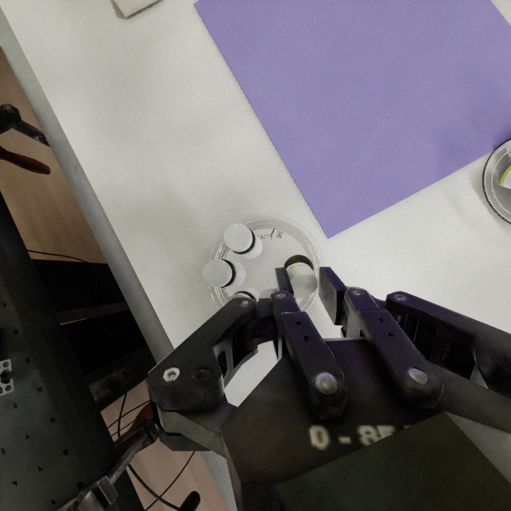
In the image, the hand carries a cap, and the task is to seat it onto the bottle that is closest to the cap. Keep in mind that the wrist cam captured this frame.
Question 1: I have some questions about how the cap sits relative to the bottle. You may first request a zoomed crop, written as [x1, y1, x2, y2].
[230, 250, 330, 350]
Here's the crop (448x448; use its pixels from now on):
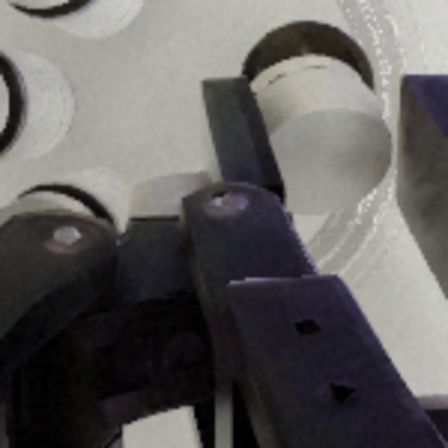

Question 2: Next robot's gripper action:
Tilt the cap's rear end 12.3 deg to the left and 38.4 deg toward the top of the picture, pivoting on its leading end. Shift the cap 2 mm to the right and 4 mm toward the top of the picture. Then slide it straight on.
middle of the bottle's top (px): [308, 86]
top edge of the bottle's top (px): [308, 32]
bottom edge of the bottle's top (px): [309, 140]
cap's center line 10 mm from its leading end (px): [317, 149]
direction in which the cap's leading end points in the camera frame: [-0.11, -0.56, 0.82]

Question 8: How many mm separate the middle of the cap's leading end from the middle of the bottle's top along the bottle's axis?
Unclear when looking along the axis: probably 5 to 26 mm. A side view would settle it.
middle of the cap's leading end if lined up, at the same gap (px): [312, 83]
